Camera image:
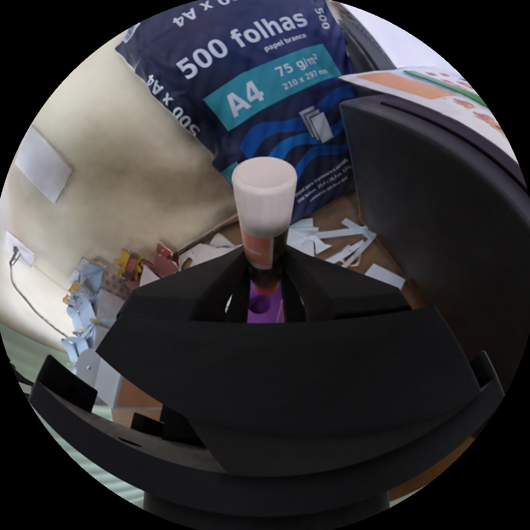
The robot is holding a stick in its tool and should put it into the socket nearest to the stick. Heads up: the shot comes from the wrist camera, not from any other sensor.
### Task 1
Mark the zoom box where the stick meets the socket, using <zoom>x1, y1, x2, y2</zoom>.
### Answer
<zoom>170, 210, 300, 340</zoom>
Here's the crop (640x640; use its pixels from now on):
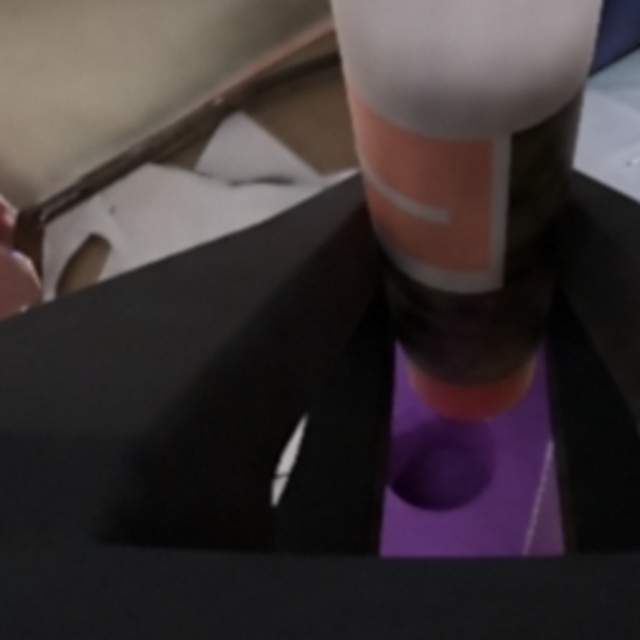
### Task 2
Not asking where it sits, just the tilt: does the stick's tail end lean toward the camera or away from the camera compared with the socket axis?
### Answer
Toward
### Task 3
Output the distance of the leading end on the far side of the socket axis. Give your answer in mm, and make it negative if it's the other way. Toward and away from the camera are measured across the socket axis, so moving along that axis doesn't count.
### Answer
1.8
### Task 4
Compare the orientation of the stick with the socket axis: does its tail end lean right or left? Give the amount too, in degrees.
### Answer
0 degrees
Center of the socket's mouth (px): (437, 454)
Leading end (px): (470, 362)
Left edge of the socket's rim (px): (378, 458)
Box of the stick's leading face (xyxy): [406, 303, 534, 423]
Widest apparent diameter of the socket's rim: 119 px
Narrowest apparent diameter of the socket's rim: 111 px
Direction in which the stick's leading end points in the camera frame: [0.01, 0.46, 0.89]
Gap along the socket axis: 28.2 mm
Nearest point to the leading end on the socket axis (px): (428, 377)
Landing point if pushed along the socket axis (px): (472, 440)
